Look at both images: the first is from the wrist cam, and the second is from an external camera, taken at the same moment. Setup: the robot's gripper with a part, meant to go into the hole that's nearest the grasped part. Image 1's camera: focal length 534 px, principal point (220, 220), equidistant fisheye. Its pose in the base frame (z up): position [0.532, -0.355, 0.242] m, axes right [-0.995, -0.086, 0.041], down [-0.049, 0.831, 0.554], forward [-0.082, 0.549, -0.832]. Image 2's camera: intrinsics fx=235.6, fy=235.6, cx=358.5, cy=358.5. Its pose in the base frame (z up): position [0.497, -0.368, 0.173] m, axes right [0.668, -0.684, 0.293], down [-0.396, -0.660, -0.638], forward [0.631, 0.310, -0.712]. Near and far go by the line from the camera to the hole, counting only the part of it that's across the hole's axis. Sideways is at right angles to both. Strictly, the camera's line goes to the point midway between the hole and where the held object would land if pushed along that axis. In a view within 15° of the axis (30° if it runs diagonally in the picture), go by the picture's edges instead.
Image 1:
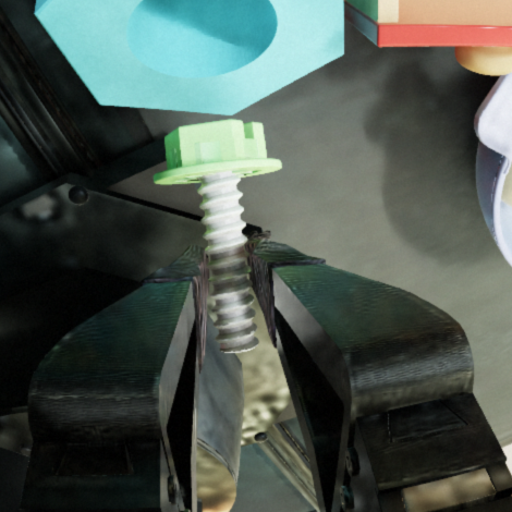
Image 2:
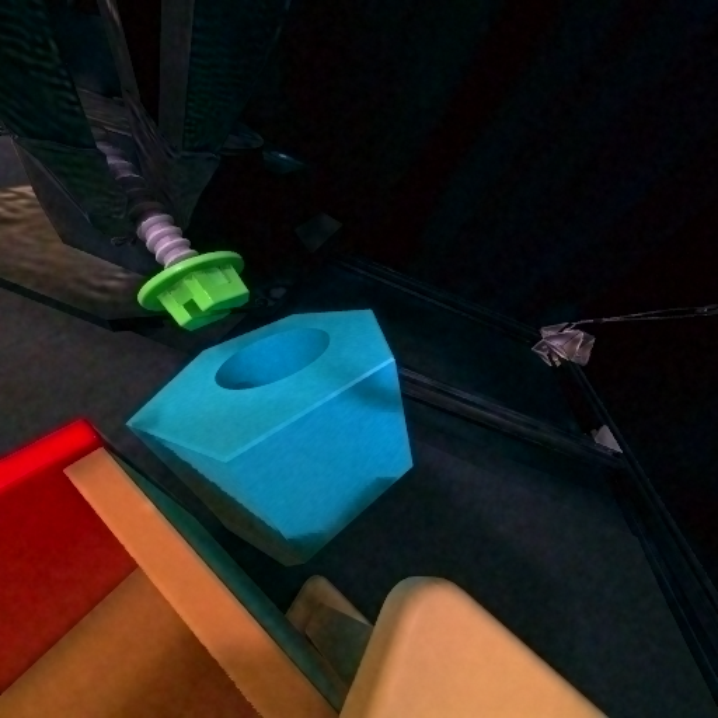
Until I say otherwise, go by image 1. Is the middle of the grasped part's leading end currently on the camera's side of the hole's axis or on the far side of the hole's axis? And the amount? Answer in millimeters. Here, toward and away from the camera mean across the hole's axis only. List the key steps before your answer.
Image 1: leading end at (212, 129), hole at (202, 32)
Image 2: leading end at (219, 312), hole at (274, 353)
Let g be the gap along the axis, d the offset away from image 1's camera, and s the offset to the right in image 1
s ≈ -0.4 mm
In image 1 it looks 26.1 mm out along the axis: 0.74 g + 0.67 d = 26.1
In image 2 it looks 20.6 mm out along the axis: 0.93 g + 0.32 d - 0.18 s = 20.6
Solving: g = 14.0 mm, d = 23.5 mm
Answer: 23.5 mm to the far side
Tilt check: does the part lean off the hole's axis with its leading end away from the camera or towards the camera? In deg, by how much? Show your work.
If it were straight, the part would be seen about 58° from end-on
It's seen about 80° from end-on
Its tail end leans 80 - 58 = 22° away from the camera, so its leading end points towards the camera
Answer: 22 degrees towards
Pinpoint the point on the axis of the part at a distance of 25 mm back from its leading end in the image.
(223, 221)
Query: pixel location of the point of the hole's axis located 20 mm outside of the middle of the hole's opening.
(210, 97)
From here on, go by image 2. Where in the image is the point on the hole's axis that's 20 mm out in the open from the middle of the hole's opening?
(247, 293)
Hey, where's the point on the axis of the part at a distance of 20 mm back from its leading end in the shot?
(180, 260)
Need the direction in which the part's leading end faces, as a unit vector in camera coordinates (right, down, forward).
[0.51, 0.83, 0.24]
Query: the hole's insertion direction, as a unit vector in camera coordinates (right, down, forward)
[0.22, 0.84, 0.49]
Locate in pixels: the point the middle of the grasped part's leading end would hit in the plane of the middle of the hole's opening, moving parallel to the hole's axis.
(237, 346)
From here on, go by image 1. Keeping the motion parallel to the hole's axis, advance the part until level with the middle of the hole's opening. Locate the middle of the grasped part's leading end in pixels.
(207, 87)
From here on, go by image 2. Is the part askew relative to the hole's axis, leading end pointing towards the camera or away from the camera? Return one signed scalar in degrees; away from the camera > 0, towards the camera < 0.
-20
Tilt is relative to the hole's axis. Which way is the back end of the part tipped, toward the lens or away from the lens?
Away from the lens
